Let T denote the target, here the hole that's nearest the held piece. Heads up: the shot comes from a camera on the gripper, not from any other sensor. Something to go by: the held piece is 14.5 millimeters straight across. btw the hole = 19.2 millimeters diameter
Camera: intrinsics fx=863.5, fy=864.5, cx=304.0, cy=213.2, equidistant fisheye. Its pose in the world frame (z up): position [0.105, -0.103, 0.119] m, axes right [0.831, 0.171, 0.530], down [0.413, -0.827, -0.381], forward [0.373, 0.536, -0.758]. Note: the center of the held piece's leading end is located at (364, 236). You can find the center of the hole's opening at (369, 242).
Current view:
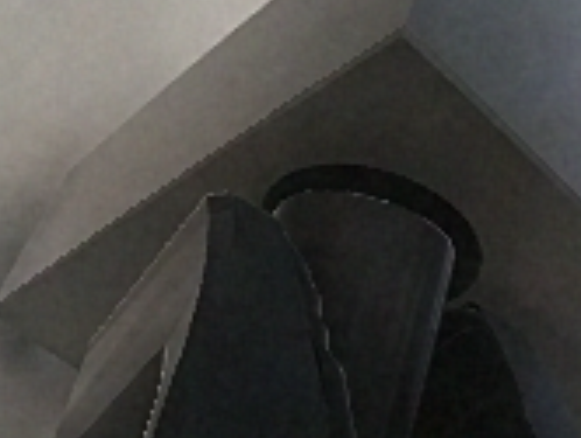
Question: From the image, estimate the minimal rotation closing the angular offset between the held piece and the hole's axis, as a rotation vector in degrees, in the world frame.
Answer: [-9, 1, -7]

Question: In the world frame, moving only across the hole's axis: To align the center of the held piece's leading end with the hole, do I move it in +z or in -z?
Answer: -z

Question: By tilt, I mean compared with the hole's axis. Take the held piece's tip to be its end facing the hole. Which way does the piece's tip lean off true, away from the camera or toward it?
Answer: Toward

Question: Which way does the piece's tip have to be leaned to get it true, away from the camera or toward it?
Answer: Away

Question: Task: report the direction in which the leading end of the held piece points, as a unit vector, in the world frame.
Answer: [0.02, 0.99, 0.16]

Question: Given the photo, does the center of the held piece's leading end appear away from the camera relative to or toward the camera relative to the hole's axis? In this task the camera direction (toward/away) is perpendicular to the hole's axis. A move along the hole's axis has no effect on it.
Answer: toward

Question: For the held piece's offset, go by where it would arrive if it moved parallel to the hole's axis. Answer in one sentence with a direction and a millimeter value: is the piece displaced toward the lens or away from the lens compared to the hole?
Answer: It is displaced 5 mm toward the lens.

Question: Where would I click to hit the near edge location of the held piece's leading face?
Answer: (378, 196)

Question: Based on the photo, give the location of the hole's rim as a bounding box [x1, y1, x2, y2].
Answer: [260, 163, 482, 308]

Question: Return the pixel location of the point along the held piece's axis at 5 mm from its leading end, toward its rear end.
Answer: (348, 295)

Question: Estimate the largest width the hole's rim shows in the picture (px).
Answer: 227 px

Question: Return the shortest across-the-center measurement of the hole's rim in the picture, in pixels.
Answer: 134 px

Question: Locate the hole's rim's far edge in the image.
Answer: (350, 299)

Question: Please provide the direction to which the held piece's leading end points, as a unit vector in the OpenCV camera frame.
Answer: [0.27, -0.87, 0.42]

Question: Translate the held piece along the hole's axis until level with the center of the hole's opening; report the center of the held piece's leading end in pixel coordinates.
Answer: (374, 207)
